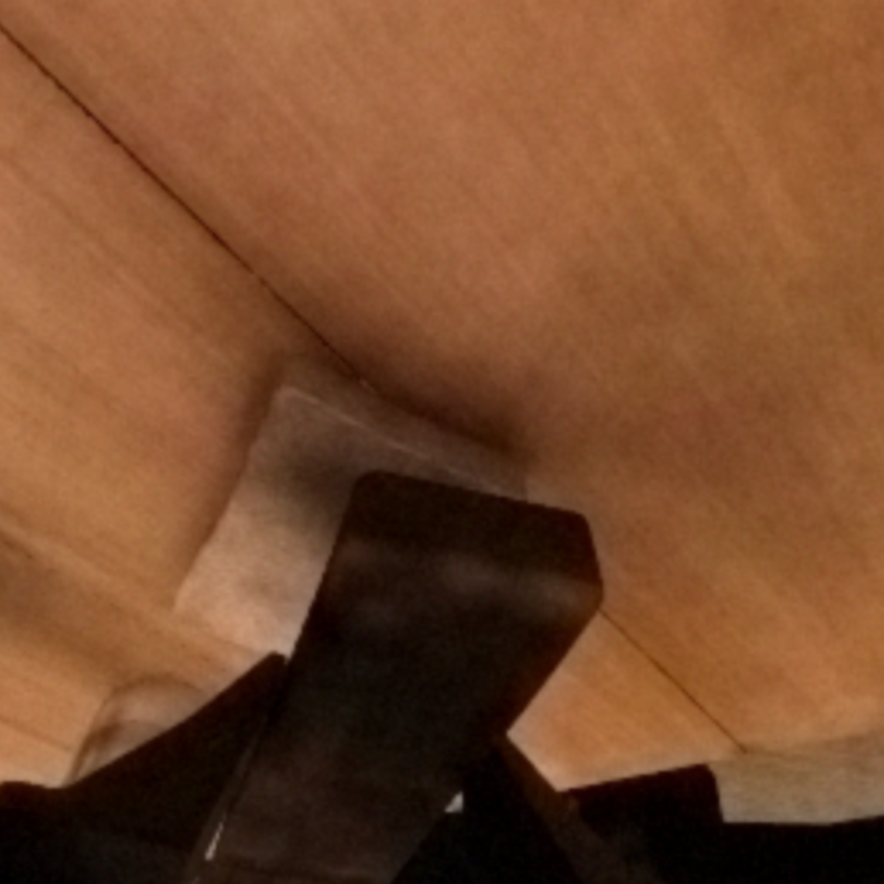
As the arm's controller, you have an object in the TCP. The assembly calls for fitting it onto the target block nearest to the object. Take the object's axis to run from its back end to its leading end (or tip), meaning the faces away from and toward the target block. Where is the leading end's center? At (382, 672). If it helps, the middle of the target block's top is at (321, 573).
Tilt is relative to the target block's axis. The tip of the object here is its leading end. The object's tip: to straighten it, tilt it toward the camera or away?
Toward, by 11°.
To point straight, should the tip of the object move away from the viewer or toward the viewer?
toward
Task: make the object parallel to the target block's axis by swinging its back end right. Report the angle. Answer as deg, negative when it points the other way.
-1
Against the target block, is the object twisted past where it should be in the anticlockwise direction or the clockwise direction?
anticlockwise
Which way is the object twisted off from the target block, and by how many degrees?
Counterclockwise, 8°
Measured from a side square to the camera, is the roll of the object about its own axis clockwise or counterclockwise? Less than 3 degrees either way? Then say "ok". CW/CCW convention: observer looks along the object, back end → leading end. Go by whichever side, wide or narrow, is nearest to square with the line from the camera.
clockwise
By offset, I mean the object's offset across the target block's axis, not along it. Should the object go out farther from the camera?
Yes
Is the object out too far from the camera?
No
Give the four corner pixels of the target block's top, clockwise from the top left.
(276, 388), (531, 511), (349, 688), (164, 620)
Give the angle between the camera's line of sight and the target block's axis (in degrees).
53
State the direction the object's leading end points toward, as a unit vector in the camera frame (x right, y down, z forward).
[0.06, -0.54, 0.84]
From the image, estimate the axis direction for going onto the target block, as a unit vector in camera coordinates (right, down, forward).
[0.11, -0.69, 0.72]
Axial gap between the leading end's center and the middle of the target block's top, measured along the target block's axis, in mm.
31.7 mm
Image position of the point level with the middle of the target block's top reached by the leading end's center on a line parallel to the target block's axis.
(398, 576)
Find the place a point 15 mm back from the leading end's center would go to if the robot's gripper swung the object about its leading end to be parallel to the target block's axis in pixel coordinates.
(373, 727)
